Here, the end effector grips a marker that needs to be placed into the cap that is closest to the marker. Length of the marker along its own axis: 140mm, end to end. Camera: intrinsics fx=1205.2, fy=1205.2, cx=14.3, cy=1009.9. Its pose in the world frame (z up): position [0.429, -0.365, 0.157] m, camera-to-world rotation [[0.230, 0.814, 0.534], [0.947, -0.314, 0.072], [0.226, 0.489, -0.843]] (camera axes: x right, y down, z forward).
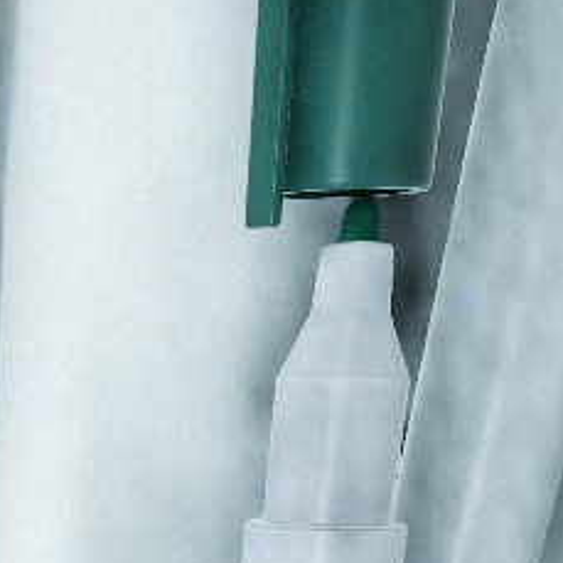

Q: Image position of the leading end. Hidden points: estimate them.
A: (363, 198)
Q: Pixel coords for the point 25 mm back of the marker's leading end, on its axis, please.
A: (331, 472)
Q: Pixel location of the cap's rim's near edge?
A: (342, 189)
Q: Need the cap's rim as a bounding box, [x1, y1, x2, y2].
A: [274, 188, 412, 198]
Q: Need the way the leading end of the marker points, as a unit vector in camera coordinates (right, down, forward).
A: [0.01, -0.90, -0.44]
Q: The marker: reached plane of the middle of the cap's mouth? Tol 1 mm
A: Yes
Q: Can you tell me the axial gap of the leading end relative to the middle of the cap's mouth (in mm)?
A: 0.8 mm
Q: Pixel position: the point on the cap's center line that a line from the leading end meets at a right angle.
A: (341, 202)
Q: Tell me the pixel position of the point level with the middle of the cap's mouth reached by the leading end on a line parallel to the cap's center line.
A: (364, 189)
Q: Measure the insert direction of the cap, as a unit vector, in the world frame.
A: [-0.98, 0.21, 0.01]
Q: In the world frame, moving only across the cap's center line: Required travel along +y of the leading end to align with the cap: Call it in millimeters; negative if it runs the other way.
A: 0.3
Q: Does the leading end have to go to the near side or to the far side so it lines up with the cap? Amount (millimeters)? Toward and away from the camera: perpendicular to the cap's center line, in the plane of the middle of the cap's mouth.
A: Unclear from this view: probably between 1.0 mm to the near side and 18.0 mm to the far side. A closer look or another angle would help.
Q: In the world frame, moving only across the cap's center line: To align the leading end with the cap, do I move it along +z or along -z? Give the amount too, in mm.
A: -z, 5.3 mm
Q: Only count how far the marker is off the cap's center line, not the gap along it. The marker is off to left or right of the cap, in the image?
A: Right
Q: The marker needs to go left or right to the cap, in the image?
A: Left
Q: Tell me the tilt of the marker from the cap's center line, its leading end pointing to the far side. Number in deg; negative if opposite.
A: 5
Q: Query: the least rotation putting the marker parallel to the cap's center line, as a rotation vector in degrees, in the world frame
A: [1, 4, 3]
